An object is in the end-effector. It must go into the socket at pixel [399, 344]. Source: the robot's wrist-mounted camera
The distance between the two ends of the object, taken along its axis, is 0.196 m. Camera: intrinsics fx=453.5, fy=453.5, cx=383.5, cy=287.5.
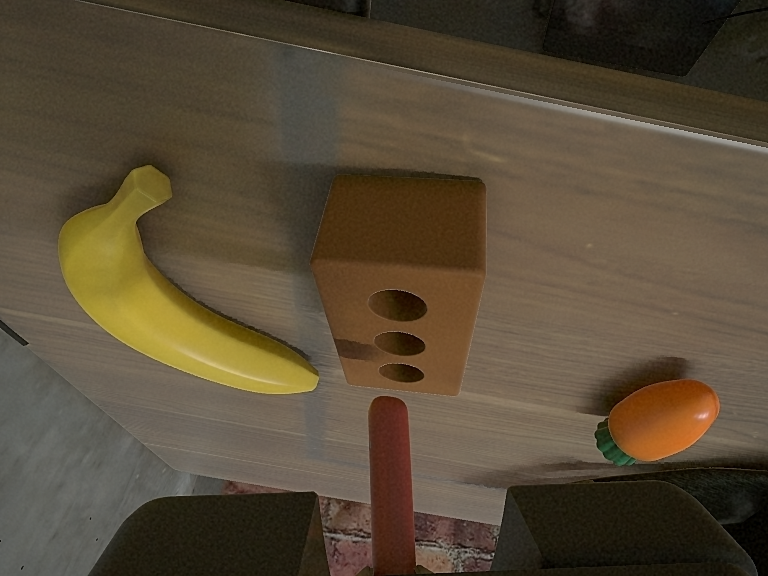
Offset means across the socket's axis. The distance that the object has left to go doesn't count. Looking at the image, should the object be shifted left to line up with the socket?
No
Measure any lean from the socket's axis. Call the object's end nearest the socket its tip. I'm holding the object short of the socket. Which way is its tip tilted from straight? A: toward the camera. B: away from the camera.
B
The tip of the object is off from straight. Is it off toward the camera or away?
away
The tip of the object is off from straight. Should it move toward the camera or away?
toward
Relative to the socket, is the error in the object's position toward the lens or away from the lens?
Away from the lens
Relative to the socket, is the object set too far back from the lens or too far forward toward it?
Too far back from the lens, 10.1 mm.
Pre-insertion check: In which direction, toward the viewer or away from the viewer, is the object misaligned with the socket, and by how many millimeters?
Away from the viewer, 10.1 mm
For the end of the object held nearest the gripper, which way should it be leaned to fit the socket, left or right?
left
